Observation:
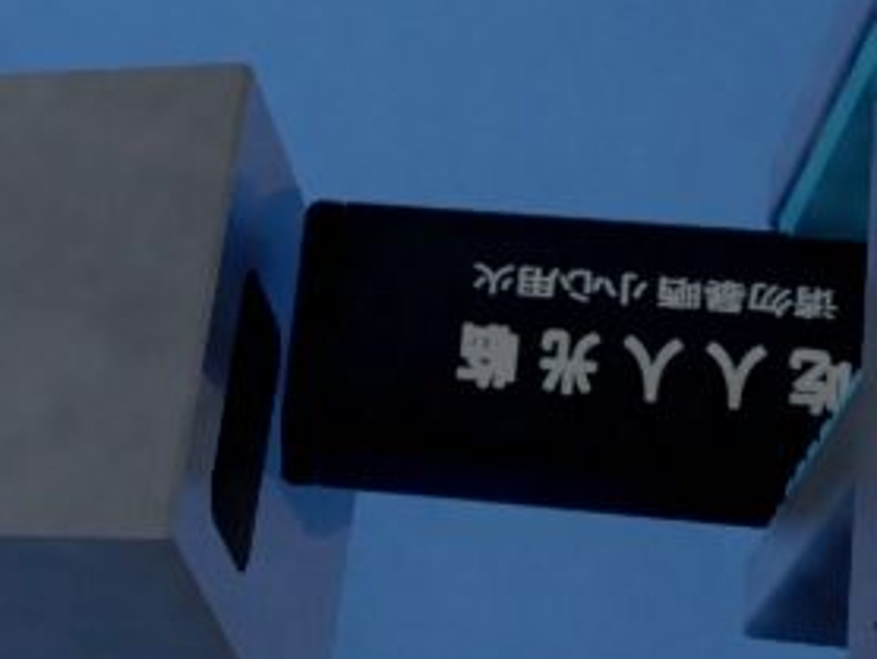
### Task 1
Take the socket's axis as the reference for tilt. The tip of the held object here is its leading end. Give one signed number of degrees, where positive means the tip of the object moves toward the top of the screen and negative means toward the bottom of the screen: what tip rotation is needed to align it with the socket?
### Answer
-5
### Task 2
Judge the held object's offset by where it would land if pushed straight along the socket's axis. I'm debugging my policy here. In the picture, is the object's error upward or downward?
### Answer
Upward
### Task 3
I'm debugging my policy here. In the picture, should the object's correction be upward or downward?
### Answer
Downward
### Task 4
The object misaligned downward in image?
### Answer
No
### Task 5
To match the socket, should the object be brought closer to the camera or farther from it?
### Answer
Closer
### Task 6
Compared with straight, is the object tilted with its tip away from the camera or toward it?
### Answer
It's tilted with its tip toward the camera.
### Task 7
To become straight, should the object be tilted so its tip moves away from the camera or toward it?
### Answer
It should be tilted so its tip moves away from the camera.
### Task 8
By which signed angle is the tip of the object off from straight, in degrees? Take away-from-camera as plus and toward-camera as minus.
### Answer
-11°
